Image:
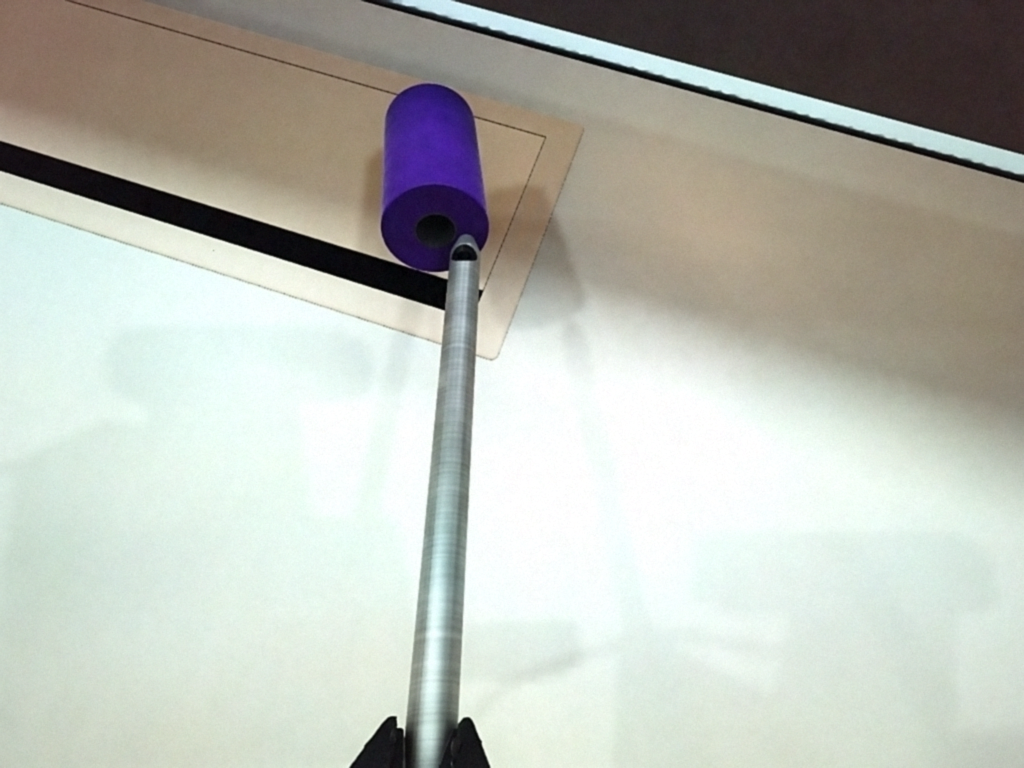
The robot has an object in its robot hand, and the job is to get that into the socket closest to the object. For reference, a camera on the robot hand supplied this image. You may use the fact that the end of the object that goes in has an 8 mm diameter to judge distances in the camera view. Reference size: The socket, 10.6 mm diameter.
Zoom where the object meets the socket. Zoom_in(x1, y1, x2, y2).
zoom_in(370, 150, 530, 310)
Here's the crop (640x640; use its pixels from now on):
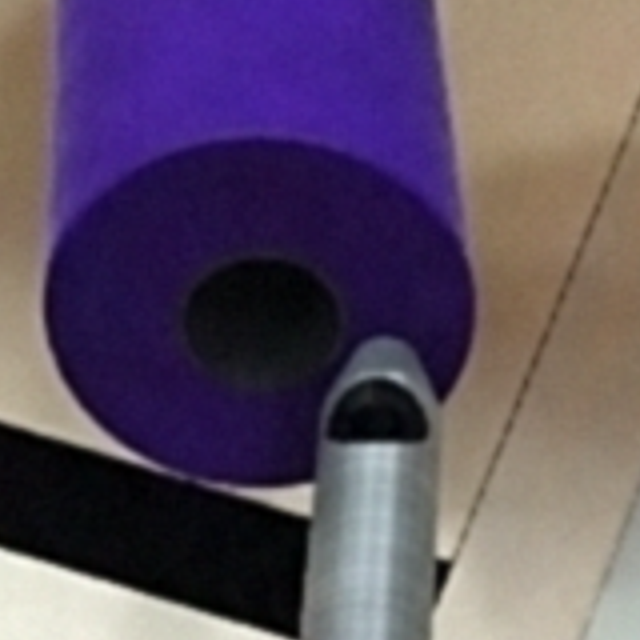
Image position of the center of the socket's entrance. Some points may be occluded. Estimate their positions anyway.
[262, 323]
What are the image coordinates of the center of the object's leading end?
[385, 362]
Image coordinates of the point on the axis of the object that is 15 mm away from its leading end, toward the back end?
[375, 509]
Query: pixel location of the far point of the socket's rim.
[268, 386]
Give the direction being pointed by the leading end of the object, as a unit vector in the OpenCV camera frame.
[0.00, -0.76, 0.65]
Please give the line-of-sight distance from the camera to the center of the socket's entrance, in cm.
18.8 cm
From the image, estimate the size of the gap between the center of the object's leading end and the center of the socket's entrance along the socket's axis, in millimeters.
5
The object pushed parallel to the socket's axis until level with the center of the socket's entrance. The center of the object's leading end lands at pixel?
[381, 313]
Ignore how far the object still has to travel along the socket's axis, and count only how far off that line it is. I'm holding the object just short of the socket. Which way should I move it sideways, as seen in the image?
Left.
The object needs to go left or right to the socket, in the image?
Left
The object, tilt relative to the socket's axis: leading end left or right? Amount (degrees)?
6 degrees right
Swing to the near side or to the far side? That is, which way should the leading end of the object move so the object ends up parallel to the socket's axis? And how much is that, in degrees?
0 degrees
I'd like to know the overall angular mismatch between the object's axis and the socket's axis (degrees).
6
